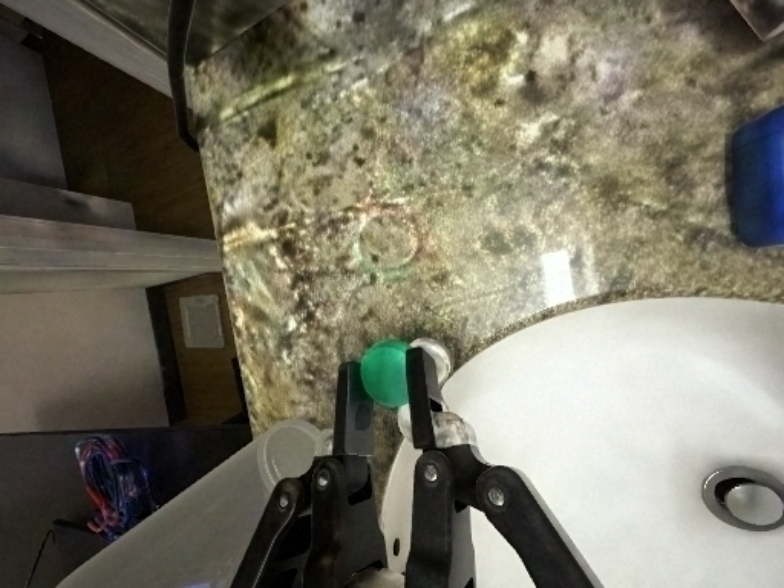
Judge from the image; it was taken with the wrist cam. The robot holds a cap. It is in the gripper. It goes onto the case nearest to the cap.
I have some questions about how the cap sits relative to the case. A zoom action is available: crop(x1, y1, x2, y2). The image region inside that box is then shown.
crop(300, 280, 460, 440)
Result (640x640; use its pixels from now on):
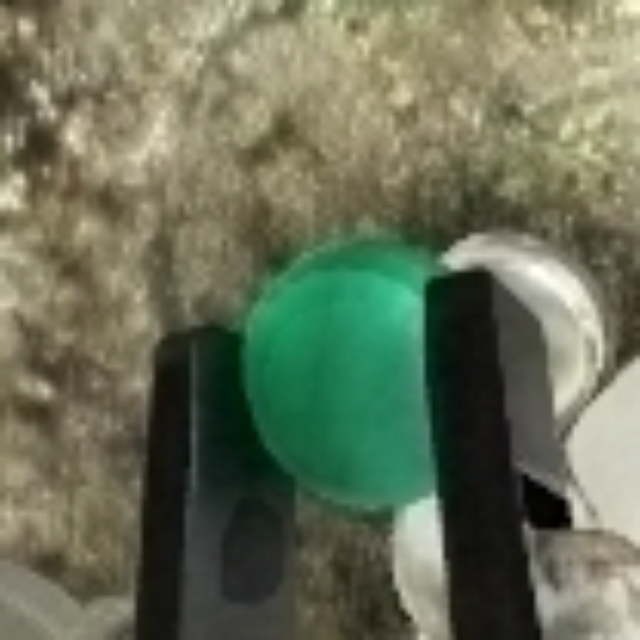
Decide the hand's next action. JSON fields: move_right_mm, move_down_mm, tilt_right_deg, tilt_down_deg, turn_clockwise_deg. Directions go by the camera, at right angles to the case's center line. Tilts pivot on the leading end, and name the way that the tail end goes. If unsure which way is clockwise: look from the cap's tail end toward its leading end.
{"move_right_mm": 10.5, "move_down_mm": 4.9, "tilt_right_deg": -2, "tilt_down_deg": -1, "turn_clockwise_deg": 0}
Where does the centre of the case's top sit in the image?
[500, 350]
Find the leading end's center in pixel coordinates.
[378, 361]
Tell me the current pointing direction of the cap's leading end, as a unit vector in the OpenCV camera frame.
[0.31, -0.10, 0.95]
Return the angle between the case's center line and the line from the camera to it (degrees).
24°
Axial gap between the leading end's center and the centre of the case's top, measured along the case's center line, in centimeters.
2.18 cm
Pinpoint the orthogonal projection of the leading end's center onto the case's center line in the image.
[460, 411]
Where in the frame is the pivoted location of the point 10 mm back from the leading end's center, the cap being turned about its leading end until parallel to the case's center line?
[350, 391]
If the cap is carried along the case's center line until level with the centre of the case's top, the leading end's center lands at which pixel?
[428, 307]
